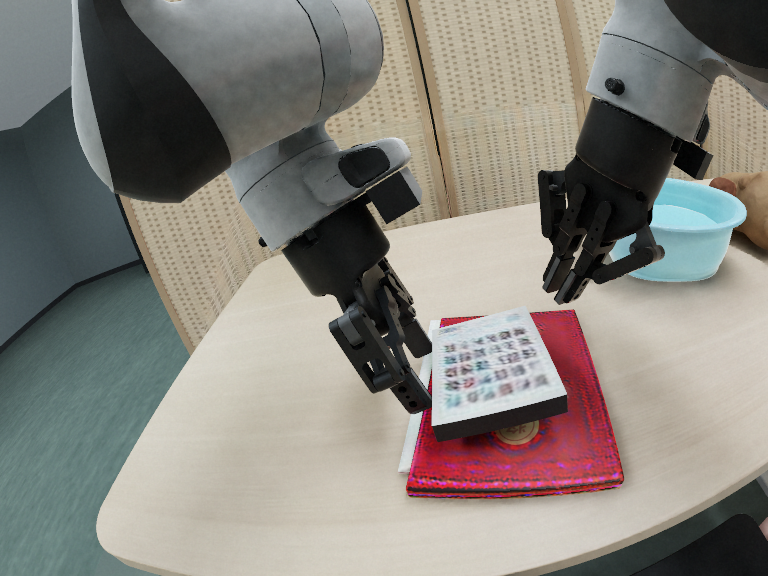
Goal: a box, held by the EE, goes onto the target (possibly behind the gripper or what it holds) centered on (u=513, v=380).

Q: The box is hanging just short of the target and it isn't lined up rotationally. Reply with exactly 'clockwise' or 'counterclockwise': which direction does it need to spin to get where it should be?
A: clockwise
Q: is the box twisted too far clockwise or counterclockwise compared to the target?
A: counterclockwise
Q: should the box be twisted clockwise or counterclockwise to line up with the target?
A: clockwise
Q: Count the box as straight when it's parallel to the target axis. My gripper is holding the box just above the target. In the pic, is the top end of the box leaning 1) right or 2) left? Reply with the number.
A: 2
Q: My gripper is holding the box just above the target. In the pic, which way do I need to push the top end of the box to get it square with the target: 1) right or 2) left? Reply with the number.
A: 1
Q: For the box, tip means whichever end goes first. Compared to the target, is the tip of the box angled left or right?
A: Right.
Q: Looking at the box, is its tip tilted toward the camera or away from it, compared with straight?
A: toward
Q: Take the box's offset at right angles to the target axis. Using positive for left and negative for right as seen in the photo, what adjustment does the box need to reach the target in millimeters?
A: -18 mm
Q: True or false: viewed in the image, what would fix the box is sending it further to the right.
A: True
